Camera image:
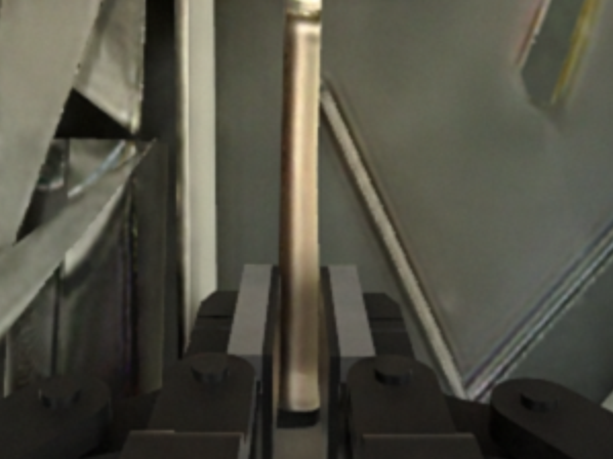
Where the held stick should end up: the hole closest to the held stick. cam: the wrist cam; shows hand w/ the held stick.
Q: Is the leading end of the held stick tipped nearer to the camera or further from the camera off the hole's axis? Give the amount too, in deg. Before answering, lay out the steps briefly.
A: If it were straight, the held stick would be seen about 54° from end-on
It's seen about 57° from end-on
Its back end leans 57 - 54 = 3° further from the camera, so its leading end points nearer to the camera
So: Nearer, 3°
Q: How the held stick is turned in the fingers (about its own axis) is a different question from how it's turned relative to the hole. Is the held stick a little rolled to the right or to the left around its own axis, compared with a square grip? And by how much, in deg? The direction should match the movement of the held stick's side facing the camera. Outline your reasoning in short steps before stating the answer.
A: Across its leading end, its midline runs from (275, 404) to (320, 404)
Square in the fingers, that would run from (275, 404) to (320, 405)
So it's rolled about 1° to the right
So: Right, 1°
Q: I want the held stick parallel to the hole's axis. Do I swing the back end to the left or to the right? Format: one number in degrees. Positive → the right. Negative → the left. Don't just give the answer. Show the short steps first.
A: Leading end at (298, 404)
50 mm back along its center line: (302, 153)
If it were straight, that would be at (294, 157)
The difference has a component of 7.4 px to the right
At about 5.73 px/mm, that's 7.4 / 5.73 = 1.3 mm
Its back end leans asin(1.3 / 50) = 1° that way, so its leading end points to the left
So: -1
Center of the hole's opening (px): (288, 412)
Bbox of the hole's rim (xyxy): [255, 398, 320, 428]
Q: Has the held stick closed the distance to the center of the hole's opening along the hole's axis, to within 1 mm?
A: Yes
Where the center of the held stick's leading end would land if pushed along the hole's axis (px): (298, 406)
